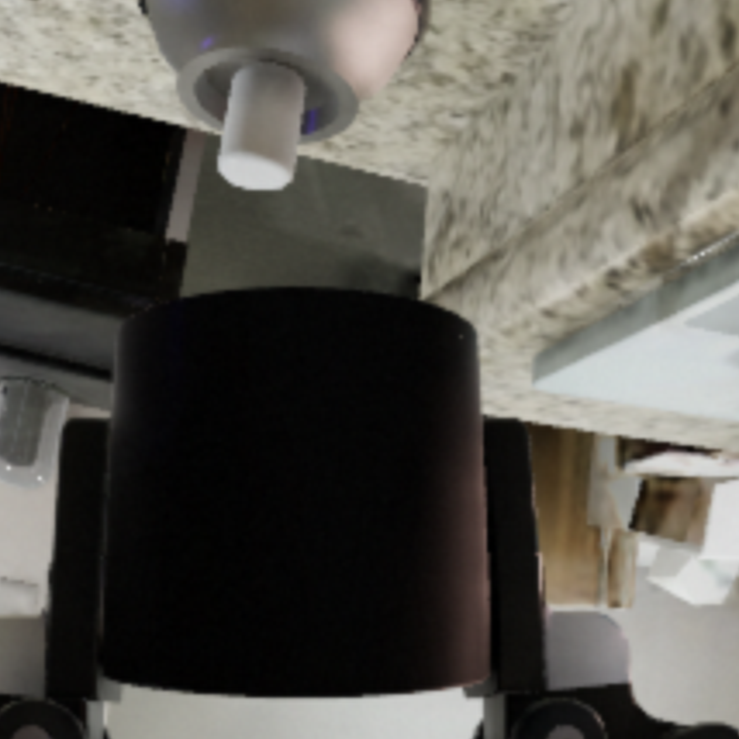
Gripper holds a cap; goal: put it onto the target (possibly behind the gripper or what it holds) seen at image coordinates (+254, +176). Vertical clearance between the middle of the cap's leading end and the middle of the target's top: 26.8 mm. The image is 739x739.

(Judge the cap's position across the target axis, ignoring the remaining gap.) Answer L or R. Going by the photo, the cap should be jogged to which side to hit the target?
L

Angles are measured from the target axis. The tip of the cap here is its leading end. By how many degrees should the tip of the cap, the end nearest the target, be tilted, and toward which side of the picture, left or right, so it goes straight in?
6° to the right

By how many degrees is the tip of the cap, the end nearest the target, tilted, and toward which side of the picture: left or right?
6° to the left
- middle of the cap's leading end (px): [297, 346]
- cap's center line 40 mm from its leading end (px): [293, 630]
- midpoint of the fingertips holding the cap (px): [294, 423]
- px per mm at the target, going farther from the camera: 2.8
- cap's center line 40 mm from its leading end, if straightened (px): [259, 628]
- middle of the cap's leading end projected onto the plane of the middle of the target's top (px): [318, 178]
